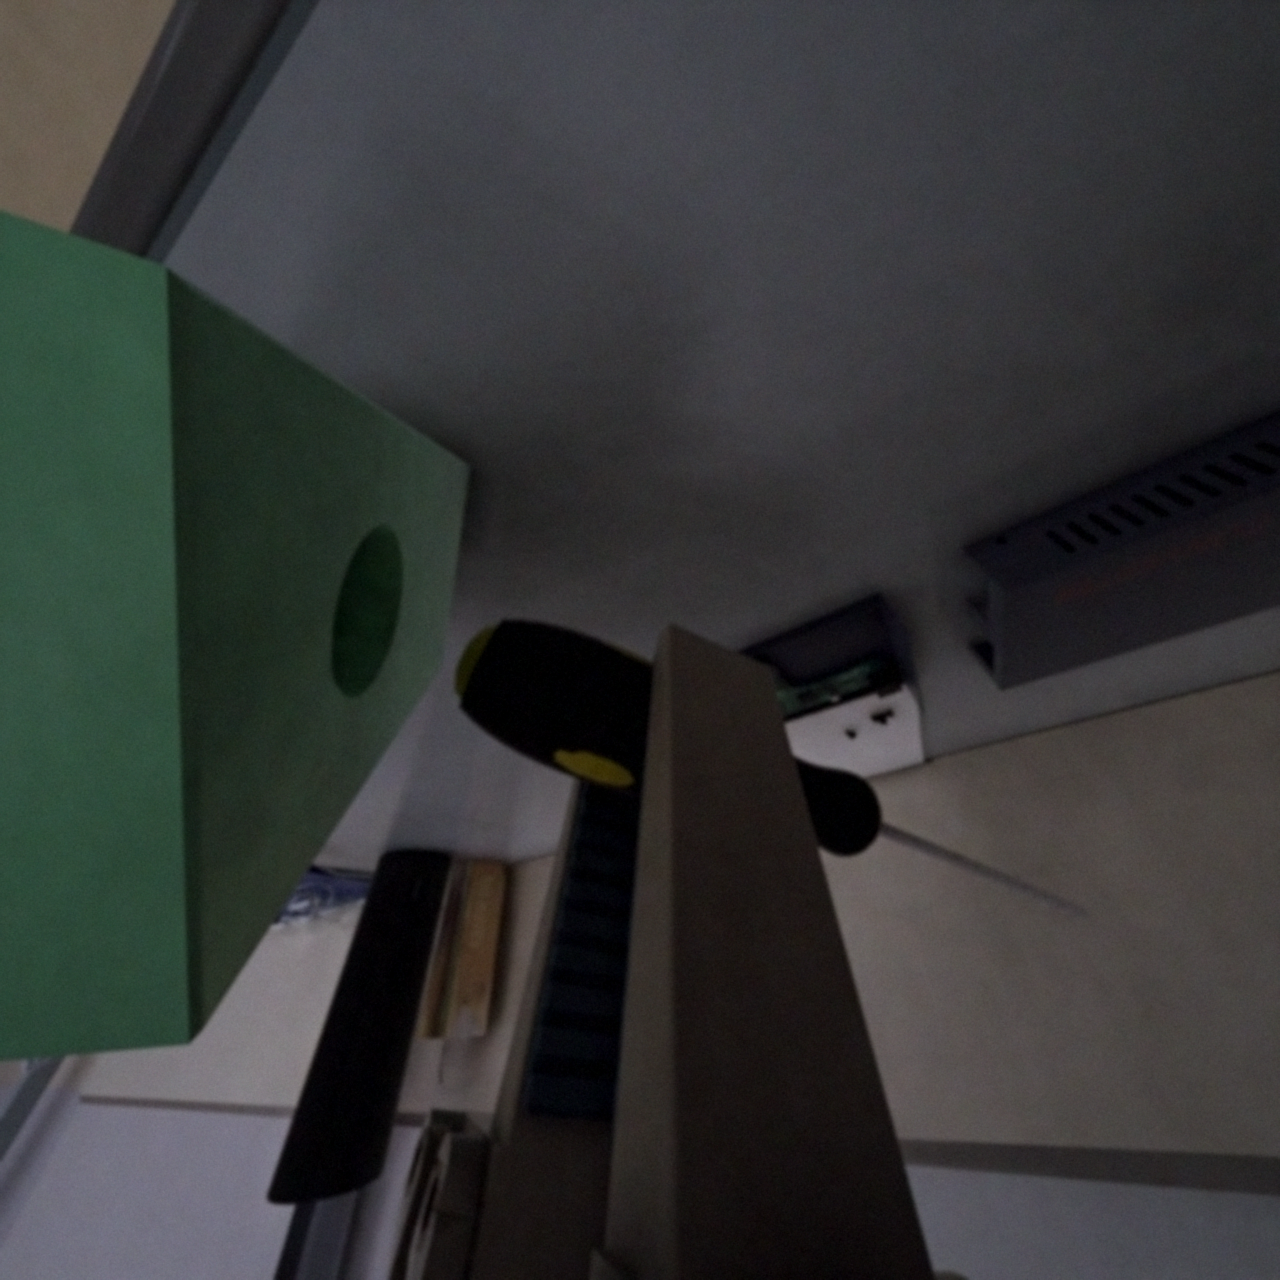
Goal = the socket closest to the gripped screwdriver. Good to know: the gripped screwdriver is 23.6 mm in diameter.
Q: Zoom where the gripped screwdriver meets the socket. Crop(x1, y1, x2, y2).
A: crop(130, 350, 680, 900)
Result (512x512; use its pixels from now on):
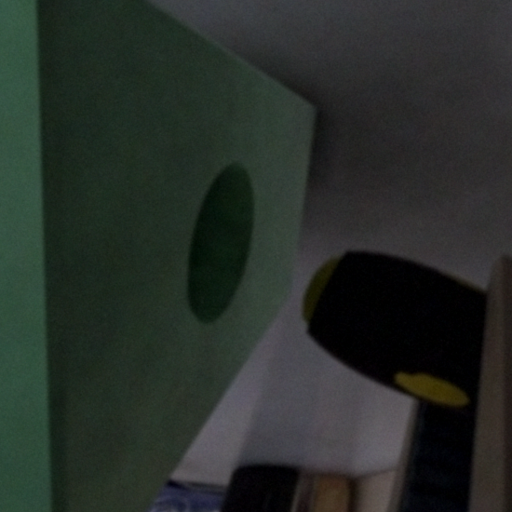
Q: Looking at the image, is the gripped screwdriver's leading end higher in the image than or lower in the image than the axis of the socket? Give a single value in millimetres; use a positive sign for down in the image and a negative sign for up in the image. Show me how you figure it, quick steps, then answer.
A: Leading end at [309, 283], socket at [226, 243]
Gap along the axis ≈ 13.6 mm
Pushed straight in, it lands at [220, 269]
Its miss has a component of 26.2 px down in the image
Scale that way ≈ 6.09 px/mm
Offset = 26.2 / 6.09 = 4.3 mm
So: +4.3
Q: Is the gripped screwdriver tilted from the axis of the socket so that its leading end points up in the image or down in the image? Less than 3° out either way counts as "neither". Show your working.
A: Leading end at [309, 283]
30 mm back along its center line: [462, 346]
If it were straight, that would be at [472, 308]
The difference has a component of 39.3 px down in the image
At about 5.19 px/mm, that's 39.3 / 5.19 = 7.6 mm
Its back end leans asin(7.6 / 30) = 15° that way, so its leading end points up in the image
So: Up
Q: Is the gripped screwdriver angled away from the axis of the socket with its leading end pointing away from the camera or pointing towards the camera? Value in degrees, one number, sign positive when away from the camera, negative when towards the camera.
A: +2
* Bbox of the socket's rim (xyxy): [187, 161, 254, 324]
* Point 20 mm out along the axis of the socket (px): [351, 265]
